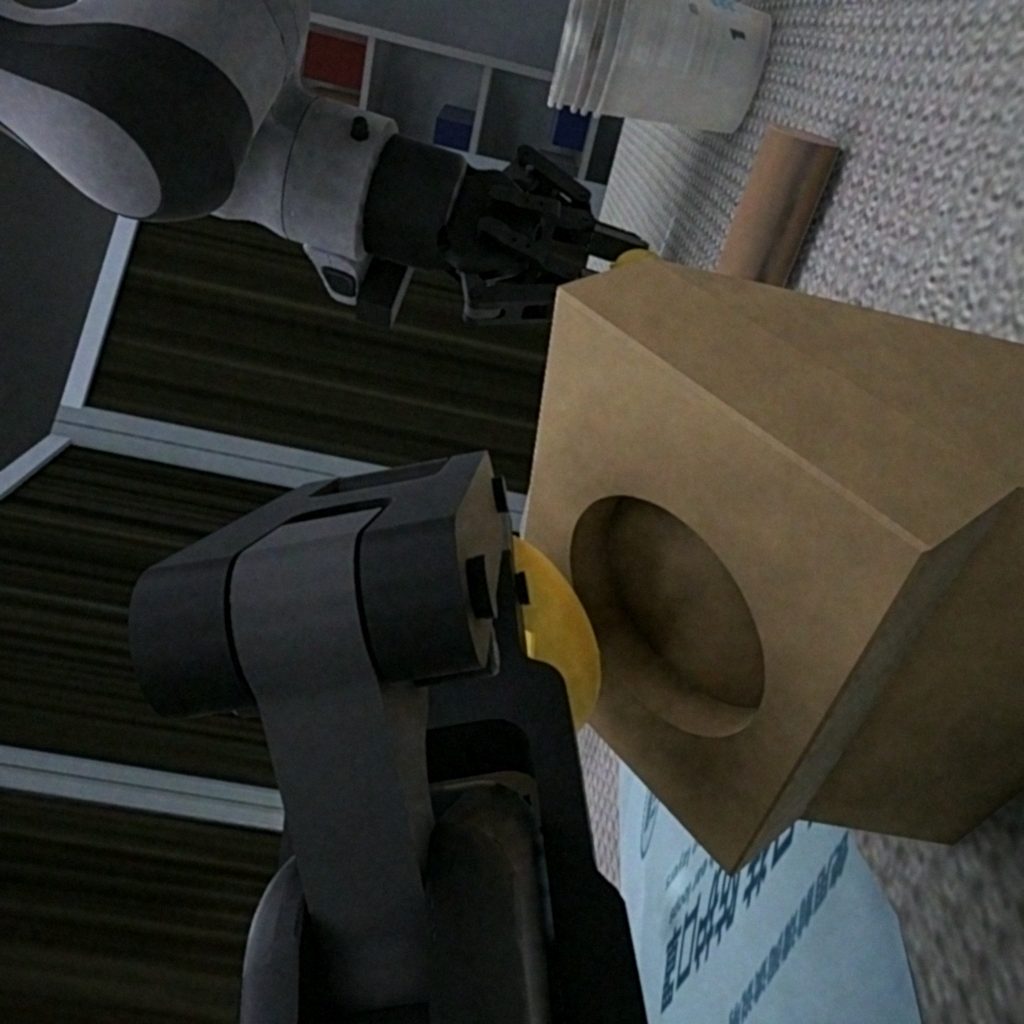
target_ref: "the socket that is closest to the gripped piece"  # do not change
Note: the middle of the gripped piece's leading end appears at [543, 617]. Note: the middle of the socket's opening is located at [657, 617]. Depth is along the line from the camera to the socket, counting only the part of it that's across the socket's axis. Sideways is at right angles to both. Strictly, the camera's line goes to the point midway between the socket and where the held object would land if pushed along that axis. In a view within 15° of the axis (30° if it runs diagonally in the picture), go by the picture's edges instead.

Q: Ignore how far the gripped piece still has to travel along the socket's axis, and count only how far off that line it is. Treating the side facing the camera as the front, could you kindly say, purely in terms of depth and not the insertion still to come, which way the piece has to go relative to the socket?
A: Toward the front

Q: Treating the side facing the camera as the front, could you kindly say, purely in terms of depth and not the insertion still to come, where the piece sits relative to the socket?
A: Behind it

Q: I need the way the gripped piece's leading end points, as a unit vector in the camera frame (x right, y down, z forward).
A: [0.79, -0.38, 0.48]

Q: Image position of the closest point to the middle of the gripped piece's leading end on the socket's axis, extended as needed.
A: [623, 638]

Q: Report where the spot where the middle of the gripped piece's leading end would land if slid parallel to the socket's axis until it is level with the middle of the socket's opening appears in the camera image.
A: [574, 599]
